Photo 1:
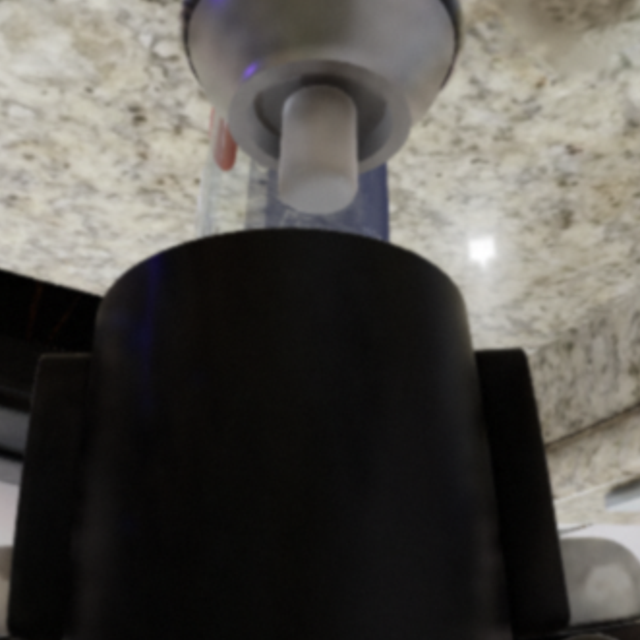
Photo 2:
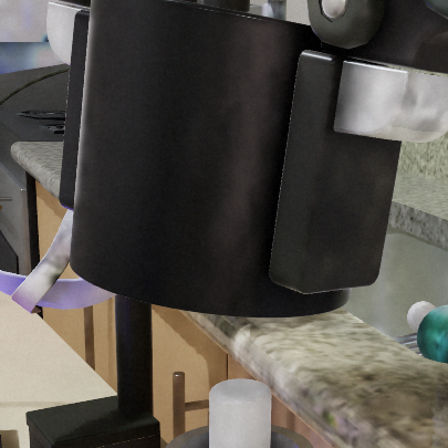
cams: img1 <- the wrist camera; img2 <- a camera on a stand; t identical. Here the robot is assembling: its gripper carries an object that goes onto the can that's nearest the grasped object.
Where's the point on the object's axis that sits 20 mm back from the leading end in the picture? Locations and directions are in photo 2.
(228, 171)

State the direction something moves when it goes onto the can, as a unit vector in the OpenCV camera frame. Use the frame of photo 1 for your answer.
[0.06, -0.82, 0.57]

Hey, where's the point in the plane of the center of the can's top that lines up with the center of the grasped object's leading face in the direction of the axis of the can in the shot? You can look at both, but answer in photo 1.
(289, 205)

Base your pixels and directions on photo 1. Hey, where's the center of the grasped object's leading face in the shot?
(282, 338)

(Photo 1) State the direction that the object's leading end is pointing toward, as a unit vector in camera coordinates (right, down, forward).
[-0.01, -0.76, 0.65]

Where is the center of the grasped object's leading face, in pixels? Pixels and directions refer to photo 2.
(215, 276)

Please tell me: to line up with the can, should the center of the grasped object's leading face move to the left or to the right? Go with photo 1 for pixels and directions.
right

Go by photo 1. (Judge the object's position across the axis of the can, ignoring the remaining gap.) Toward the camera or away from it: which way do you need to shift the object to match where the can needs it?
Toward

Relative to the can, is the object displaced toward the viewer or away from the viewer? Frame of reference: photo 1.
Away from the viewer

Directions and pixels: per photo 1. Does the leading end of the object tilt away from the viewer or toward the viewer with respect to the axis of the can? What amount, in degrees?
5.3 deg away

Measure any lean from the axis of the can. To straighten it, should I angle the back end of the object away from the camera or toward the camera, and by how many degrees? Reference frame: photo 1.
Away from the camera, 5.3 degrees

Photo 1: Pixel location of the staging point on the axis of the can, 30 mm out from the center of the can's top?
(311, 384)

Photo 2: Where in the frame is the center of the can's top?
(240, 387)

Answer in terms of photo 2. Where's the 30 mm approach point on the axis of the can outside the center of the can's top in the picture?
(242, 238)

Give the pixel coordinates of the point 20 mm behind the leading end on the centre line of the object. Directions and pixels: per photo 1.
(284, 474)

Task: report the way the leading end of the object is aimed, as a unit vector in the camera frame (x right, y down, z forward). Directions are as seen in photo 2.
[-0.18, 0.95, 0.25]

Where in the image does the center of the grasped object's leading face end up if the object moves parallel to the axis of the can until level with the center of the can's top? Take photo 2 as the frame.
(214, 386)

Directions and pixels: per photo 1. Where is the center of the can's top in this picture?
(317, 195)

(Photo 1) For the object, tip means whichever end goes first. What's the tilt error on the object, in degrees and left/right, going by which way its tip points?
4.0° left

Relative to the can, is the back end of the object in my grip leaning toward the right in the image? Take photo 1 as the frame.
Yes
